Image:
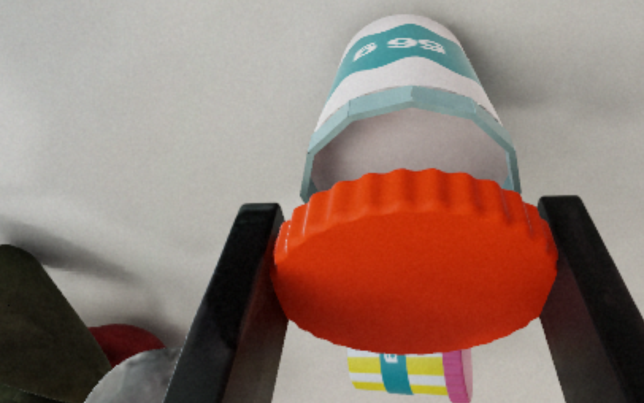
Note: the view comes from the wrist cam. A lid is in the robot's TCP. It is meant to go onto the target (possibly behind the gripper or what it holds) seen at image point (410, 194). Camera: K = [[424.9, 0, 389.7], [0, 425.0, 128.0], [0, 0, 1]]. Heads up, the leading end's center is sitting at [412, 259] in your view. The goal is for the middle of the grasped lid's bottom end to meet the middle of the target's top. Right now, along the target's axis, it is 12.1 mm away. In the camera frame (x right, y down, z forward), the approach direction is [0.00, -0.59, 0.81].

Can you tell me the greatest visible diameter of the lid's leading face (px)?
275
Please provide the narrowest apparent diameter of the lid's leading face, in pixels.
155
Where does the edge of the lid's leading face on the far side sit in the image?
[415, 321]
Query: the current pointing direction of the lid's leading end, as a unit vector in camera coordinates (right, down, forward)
[0.00, -0.66, 0.76]
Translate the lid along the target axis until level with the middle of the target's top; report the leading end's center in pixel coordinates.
[409, 212]
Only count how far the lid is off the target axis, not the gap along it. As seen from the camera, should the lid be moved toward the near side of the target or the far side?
near
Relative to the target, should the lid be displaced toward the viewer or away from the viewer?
Toward the viewer
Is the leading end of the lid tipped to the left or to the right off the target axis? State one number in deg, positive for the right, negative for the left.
0
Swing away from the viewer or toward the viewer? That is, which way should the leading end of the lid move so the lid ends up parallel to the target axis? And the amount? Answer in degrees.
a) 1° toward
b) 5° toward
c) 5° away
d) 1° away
c
